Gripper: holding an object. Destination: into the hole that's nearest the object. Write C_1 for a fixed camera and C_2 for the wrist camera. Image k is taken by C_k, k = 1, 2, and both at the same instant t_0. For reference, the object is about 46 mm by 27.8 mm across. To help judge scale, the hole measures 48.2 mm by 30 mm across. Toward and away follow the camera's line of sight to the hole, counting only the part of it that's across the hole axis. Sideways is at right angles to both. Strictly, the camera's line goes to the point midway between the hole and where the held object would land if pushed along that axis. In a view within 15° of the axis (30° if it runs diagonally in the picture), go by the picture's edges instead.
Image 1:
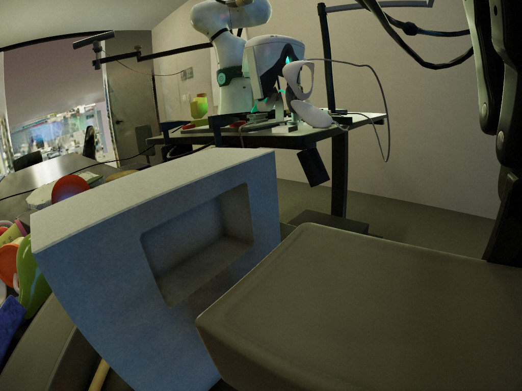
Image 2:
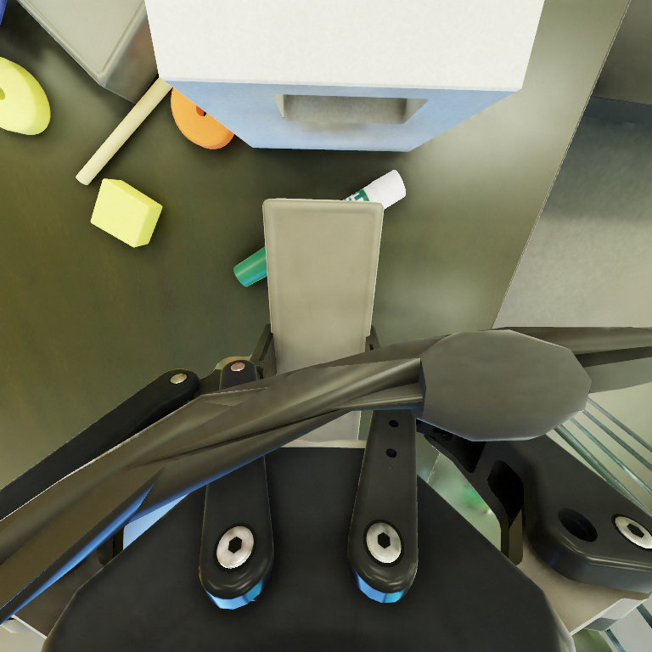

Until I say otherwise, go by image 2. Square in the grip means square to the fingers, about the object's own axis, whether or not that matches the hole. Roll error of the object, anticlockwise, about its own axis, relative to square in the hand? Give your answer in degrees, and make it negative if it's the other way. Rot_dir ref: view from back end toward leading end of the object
0.9
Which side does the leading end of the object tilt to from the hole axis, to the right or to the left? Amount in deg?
0.5 deg right
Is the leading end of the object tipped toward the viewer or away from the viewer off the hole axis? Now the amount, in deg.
0.7 deg toward
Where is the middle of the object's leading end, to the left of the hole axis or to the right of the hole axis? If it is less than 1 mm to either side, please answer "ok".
left
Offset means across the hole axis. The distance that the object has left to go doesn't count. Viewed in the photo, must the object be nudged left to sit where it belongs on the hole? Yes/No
No
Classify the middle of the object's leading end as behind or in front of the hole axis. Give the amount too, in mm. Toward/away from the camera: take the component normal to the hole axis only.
4.9 mm behind
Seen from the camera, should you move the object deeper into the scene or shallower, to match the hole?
Shallower
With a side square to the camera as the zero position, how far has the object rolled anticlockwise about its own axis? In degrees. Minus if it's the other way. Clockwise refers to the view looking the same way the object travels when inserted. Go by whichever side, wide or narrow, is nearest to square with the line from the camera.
0.8
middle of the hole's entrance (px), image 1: (209, 242)
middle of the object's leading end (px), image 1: (263, 297)
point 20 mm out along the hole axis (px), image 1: (253, 259)
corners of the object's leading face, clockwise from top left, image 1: (188, 318), (302, 218), (302, 283), (219, 377)
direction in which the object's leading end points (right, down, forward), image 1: [-0.80, -0.16, 0.57]
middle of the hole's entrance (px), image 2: (347, 111)
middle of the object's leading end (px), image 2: (323, 200)
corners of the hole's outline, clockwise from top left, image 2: (271, 94), (430, 98), (403, 124), (284, 120)
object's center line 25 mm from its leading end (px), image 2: (322, 260)
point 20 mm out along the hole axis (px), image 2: (344, 175)
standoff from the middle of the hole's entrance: 28.6 mm
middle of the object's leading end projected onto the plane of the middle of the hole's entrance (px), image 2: (325, 114)
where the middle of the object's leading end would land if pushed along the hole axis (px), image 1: (196, 264)
